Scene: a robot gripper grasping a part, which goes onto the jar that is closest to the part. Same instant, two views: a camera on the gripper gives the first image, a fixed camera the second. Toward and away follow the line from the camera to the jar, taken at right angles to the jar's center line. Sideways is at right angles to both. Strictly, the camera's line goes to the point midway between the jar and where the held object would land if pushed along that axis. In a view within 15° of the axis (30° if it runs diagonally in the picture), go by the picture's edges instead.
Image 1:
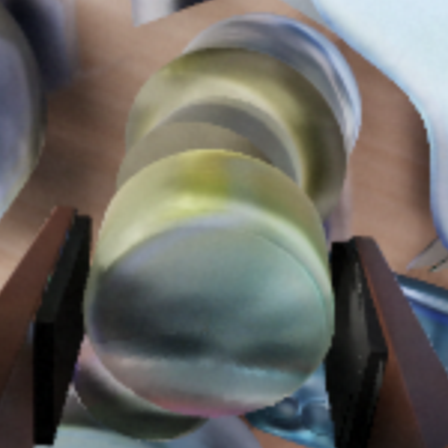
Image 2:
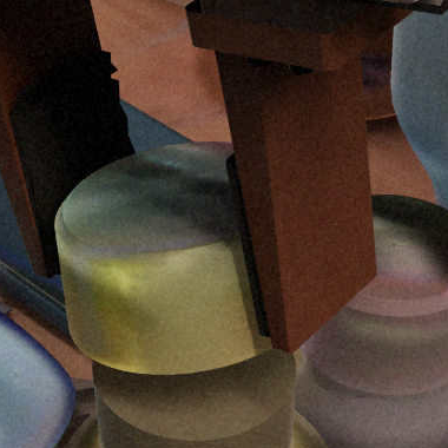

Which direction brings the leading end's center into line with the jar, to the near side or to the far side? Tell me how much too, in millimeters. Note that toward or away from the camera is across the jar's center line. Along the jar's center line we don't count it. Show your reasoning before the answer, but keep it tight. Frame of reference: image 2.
Image 2: leading end at (194, 302), jar at (195, 364)
Image 1: leading end at (212, 256), jar at (199, 207)
Let g be the gap along the axis, d the offset away from image 2's camera, and s the offset to the right in image 2
s ≈ 0.0 mm
In image 2 it looks 11.5 mm out along the axis: 0.72 g + 0.69 d = 11.5
In image 1 it looks 7.5 mm across the axis (right is positive): 0.88 d - 0.47 s = 7.5
Solving: g = 7.8 mm, d = 8.5 mm
Answer: near side, 8.5 mm
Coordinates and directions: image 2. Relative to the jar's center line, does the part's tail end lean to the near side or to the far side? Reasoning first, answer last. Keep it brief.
If it were straight, the part would be seen about 48° from end-on
It's seen about 60° from end-on
Its tail end leans 60 - 48 = 12° to the far side, so its leading end points to the near side
Answer: far side
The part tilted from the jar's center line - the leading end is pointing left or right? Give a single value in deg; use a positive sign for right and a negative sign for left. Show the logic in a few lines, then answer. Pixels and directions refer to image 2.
Leading end at (194, 302)
20 mm back along its center line: (179, 207)
If it were straight, that would be at (192, 219)
The difference has a component of 12.8 px left
At about 5.56 px/mm, that's 12.8 / 5.56 = 2.3 mm
Its tail end leans asin(2.3 / 20) = 7° that way, so its leading end points right
Answer: 7
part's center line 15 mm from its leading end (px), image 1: (210, 301)
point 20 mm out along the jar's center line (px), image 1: (173, 249)
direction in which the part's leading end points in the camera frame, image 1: [0.05, -0.49, 0.87]
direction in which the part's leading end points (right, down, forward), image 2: [0.11, 0.89, 0.44]
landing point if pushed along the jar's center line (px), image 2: (194, 333)
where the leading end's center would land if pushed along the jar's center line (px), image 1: (220, 239)
